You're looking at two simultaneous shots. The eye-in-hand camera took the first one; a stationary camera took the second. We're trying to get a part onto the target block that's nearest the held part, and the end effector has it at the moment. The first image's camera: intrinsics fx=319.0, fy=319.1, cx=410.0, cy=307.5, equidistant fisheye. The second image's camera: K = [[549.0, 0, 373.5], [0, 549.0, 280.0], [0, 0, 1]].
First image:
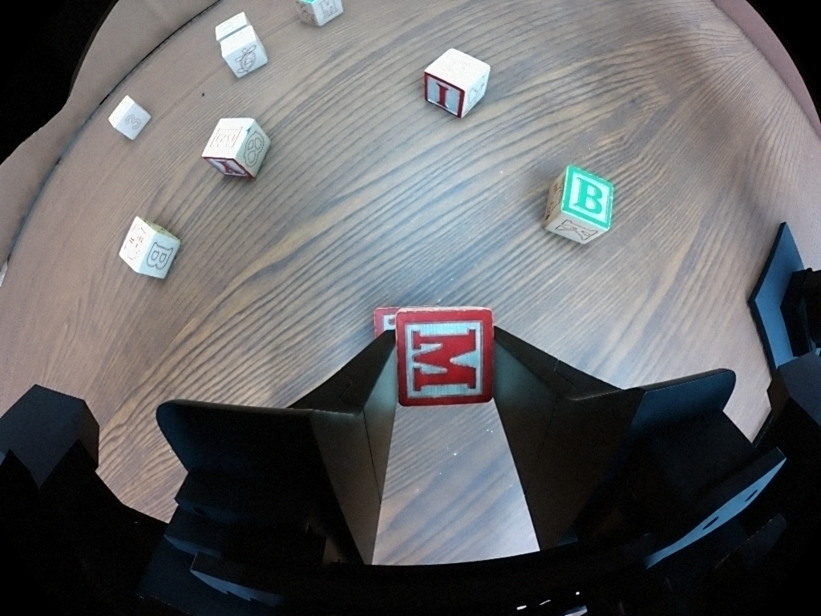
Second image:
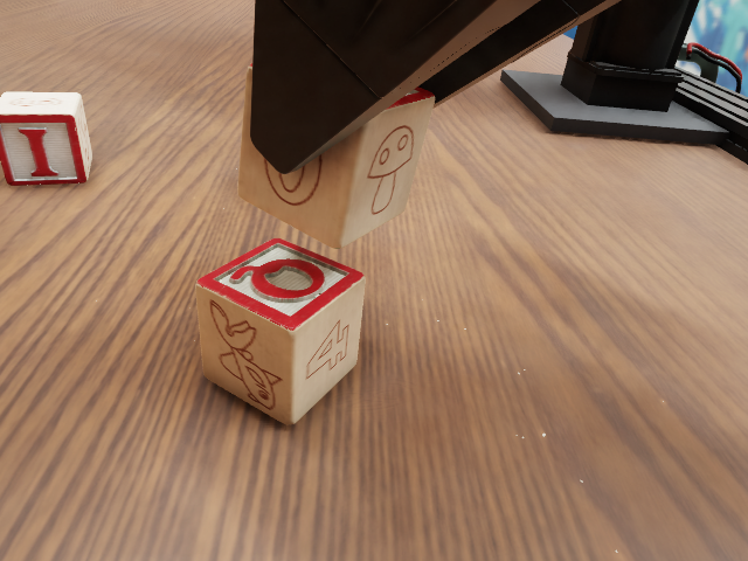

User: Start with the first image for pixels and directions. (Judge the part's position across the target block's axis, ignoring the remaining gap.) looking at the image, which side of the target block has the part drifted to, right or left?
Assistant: right
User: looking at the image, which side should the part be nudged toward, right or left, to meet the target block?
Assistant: left
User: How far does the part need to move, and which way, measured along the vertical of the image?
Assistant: 2 mm toward the top
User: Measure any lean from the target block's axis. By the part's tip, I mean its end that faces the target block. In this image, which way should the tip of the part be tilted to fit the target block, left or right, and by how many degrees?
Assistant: Right, 2 degrees
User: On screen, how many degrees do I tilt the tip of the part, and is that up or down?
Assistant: 6°, down
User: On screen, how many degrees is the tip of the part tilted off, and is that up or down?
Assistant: 6°, up
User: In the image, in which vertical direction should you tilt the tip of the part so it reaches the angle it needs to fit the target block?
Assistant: Down
